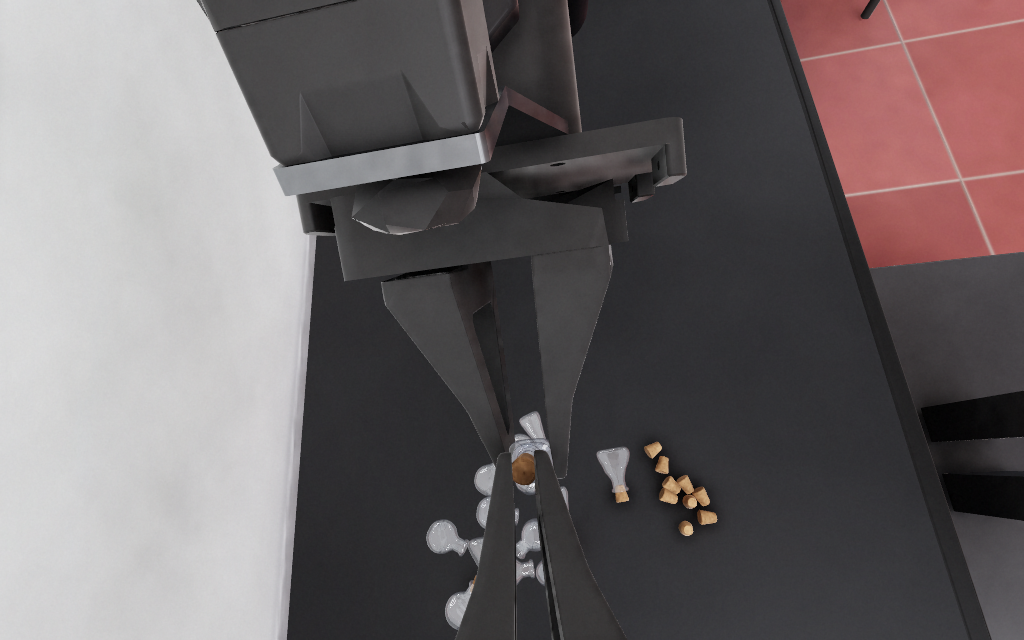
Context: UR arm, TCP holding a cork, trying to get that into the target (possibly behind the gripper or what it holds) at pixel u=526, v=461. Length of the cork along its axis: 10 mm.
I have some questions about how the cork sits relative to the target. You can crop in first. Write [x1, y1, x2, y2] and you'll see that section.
[480, 410, 580, 510]
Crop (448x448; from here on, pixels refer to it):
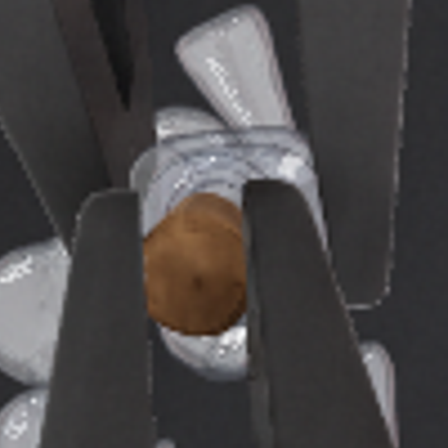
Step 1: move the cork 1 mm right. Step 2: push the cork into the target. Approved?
Not yet. That move goes the wrong way. Tilt the cork's rear end 21° toward the top of the picture, pivoting on its leading end. Move the cork 1 mm left. Then slide it straight in.
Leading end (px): (210, 227)
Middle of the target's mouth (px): (210, 231)
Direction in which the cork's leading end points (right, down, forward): [0.16, -0.06, 0.99]
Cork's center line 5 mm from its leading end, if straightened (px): (199, 226)
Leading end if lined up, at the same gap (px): (201, 231)
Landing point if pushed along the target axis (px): (218, 227)
